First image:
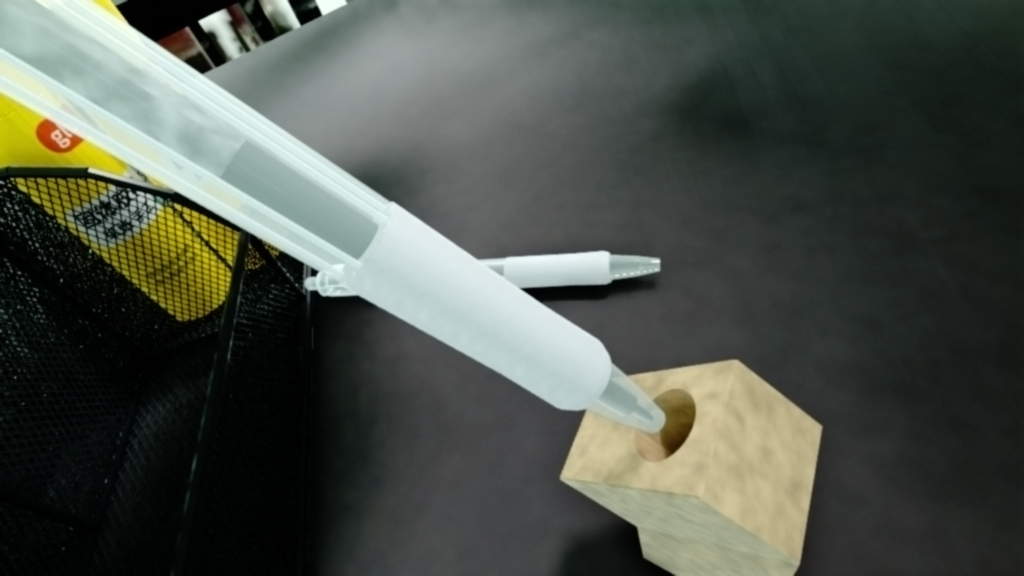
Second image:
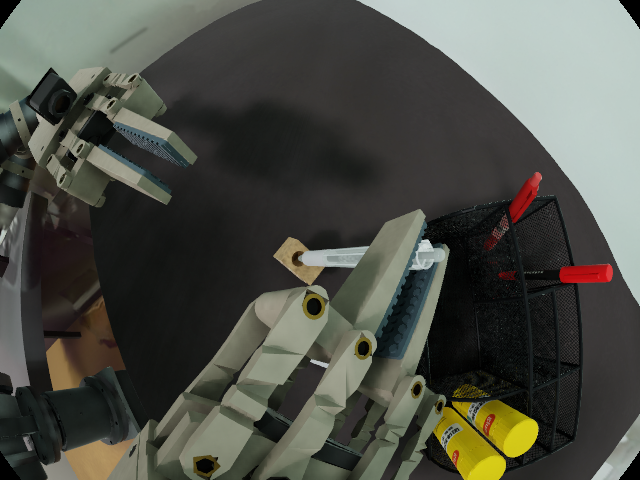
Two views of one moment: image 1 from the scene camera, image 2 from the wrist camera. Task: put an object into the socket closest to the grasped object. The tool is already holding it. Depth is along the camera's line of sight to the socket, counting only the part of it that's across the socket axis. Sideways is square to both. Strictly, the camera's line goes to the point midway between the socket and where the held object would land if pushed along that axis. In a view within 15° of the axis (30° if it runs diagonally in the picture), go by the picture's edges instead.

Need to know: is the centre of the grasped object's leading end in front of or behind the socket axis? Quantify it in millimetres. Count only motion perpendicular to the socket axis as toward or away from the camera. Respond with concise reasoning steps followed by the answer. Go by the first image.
The first image: leading end at (654, 421), socket at (663, 424)
The second image: leading end at (300, 258), socket at (299, 258)
Let g be the gap along the axis, d the offset away from the first image's camera, and s the offset downward in the first image
s ≈ 0.4 mm
In the first image it looks 1.4 mm out along the axis: 0.81 g + 0.59 d = 1.4
In the second image it looks -0.7 mm across the axis (down is positive): 0.63 d - 0.78 s = -0.7
Solving: g = 2.2 mm, d = -0.6 mm
Answer: 0.6 mm in front
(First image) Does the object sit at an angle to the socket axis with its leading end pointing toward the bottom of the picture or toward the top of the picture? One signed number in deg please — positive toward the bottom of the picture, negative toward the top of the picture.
-2
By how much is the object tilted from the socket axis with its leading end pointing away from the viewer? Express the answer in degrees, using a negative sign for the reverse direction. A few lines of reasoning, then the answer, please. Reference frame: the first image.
If it were straight, the object would be seen about 55° from end-on
It's seen about 43° from end-on
Its rear end leans 55 - 43 = 12° toward the viewer, so its leading end points away from the viewer
Answer: 12
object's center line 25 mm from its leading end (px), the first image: (546, 354)
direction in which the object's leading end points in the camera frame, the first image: [0.75, 0.50, 0.44]
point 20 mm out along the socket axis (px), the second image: (309, 263)
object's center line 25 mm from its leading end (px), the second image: (312, 258)
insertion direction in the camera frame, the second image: [-0.46, -0.13, 0.88]
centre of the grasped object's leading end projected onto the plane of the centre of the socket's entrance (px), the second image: (299, 257)
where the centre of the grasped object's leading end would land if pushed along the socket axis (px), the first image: (664, 427)
